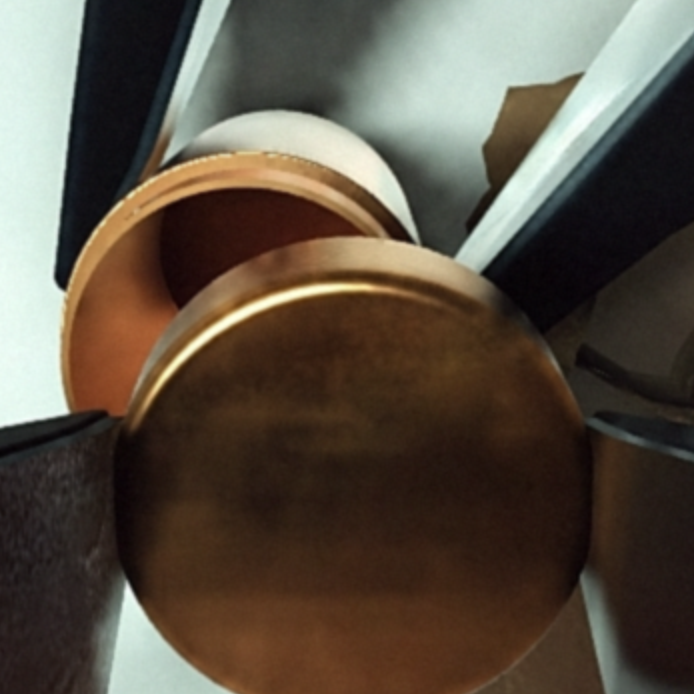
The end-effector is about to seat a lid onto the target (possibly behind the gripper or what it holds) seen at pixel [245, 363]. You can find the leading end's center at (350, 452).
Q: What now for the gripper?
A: Tilt the lid's rear end 5° up in the image, pivoting on its leading end. Shift the lid 9 mm left and 4 mm up in the image. Then slide it straight on.
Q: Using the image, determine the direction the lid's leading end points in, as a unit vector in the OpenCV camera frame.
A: [0.00, -0.24, 0.97]
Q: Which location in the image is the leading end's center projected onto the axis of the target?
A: (235, 398)
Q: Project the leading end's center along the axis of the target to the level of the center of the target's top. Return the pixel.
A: (349, 412)
